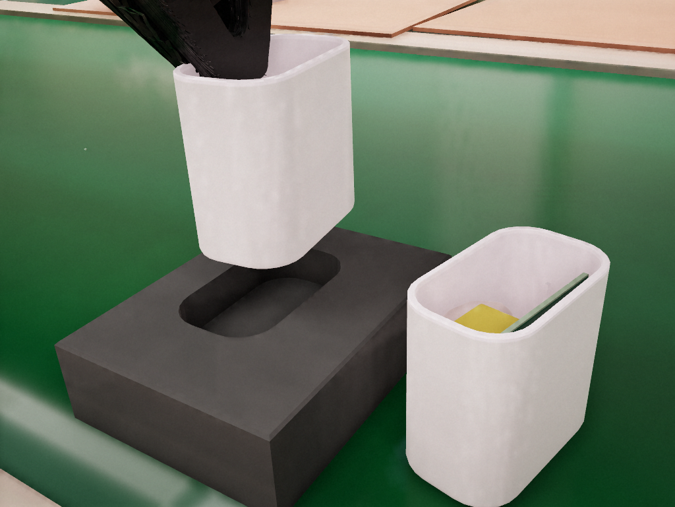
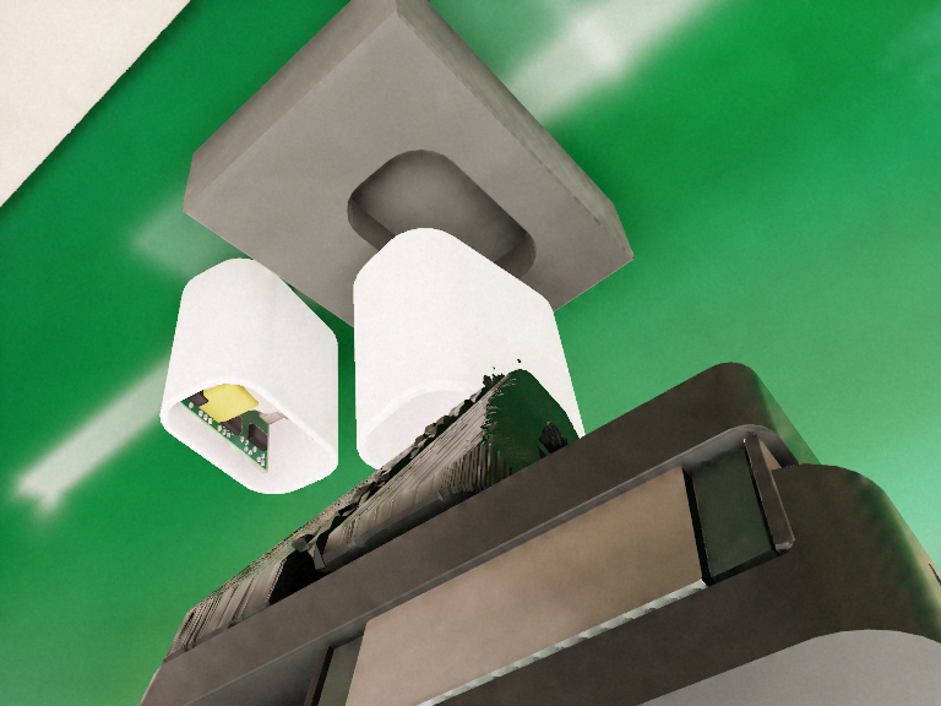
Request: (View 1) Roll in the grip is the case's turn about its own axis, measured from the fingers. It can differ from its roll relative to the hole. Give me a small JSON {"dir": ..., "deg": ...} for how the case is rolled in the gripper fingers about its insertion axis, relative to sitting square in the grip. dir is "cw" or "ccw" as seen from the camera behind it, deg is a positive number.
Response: {"dir": "ccw", "deg": 8}

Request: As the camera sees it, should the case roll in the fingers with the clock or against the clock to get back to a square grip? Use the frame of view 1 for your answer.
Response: with the clock

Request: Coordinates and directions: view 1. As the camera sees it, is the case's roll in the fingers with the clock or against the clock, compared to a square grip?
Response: against the clock

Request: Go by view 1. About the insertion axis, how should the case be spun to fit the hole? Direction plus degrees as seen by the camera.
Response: CW 7°

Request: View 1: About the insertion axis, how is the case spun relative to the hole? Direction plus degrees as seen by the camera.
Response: CCW 7°

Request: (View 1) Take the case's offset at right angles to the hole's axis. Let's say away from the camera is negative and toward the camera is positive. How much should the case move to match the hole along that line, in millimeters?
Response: +1.9 mm

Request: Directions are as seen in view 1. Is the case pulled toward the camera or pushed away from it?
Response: pushed

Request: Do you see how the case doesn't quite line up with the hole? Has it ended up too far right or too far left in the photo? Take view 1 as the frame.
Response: It's ended up too far right.

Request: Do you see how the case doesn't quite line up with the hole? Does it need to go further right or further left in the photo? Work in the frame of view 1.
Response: It needs to go further left.

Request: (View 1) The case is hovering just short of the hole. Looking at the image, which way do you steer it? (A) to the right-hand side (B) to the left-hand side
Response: B
